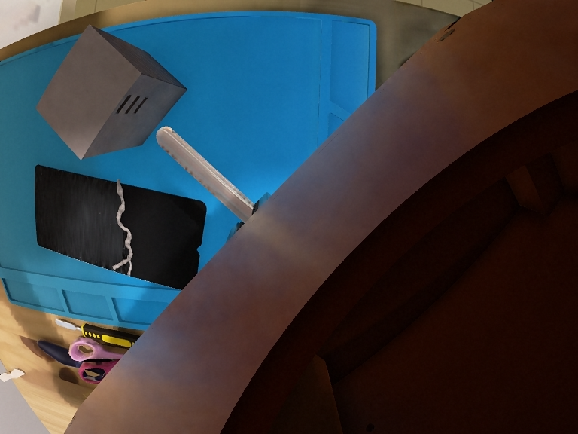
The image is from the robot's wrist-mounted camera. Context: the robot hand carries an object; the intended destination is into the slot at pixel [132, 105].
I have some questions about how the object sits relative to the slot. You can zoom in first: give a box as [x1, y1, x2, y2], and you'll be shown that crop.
[90, 50, 230, 190]
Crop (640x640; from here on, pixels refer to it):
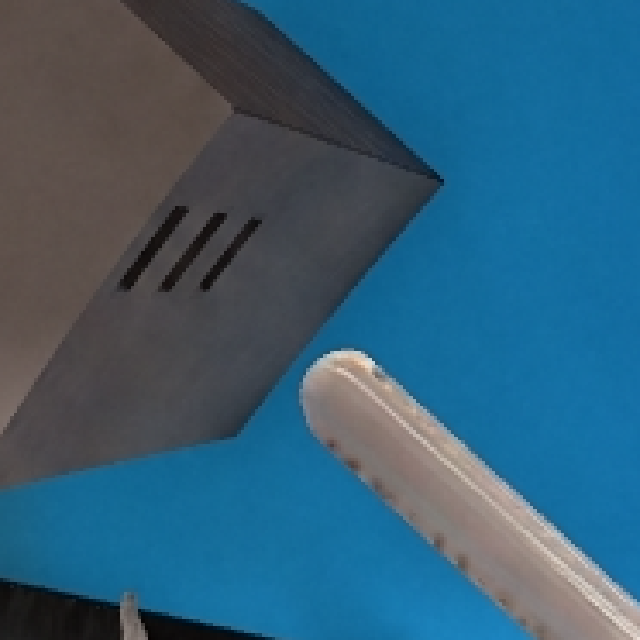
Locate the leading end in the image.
(313, 365)
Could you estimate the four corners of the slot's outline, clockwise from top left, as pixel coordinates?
(215, 212), (228, 214), (169, 292), (155, 292)
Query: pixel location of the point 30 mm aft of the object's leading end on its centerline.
(517, 554)
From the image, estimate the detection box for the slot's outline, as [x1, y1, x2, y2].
[155, 212, 228, 292]
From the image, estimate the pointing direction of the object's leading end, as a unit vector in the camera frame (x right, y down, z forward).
[-0.71, -0.66, -0.24]
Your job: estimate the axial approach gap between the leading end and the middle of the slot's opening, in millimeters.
23 mm
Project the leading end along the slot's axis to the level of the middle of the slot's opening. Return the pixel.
(175, 232)
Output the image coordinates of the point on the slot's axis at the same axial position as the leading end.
(323, 380)
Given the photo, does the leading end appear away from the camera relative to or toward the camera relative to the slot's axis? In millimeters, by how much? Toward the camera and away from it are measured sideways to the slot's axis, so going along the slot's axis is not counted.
Toward, 8 mm
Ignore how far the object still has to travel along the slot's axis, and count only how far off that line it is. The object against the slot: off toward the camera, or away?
toward the camera
